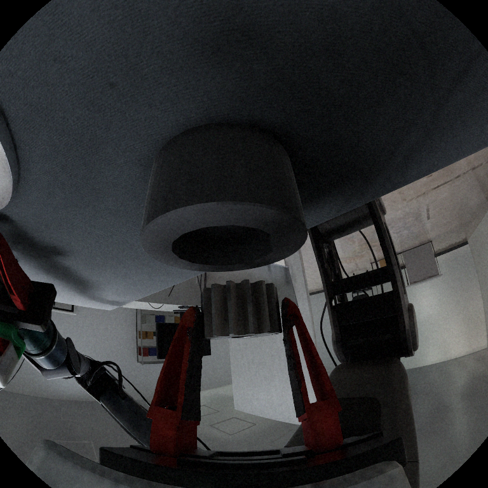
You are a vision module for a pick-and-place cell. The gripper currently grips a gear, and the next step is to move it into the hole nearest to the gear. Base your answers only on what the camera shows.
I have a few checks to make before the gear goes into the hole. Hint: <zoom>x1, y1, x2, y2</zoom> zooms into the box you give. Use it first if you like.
<zoom>140, 150, 360, 370</zoom>
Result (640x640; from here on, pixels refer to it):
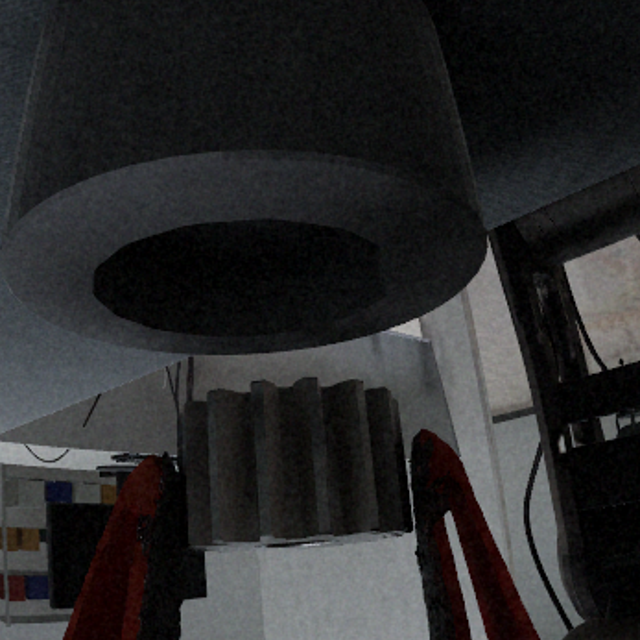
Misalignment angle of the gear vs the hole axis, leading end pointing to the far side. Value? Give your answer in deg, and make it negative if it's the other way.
5.5
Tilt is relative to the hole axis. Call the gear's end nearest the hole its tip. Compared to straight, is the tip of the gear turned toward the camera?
No
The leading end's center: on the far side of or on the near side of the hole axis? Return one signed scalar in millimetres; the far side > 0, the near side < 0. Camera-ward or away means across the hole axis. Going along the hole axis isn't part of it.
36.3
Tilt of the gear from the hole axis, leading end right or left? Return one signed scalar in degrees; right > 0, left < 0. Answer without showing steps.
0.1
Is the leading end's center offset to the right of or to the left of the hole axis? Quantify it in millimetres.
right, 5.7 mm
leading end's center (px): [287, 411]
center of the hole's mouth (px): [245, 291]
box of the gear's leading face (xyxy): [177, 376, 397, 437]
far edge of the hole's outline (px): [251, 336]
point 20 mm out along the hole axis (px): [252, 431]
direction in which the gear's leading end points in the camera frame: [-0.08, -0.88, 0.47]
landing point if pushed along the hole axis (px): [283, 355]
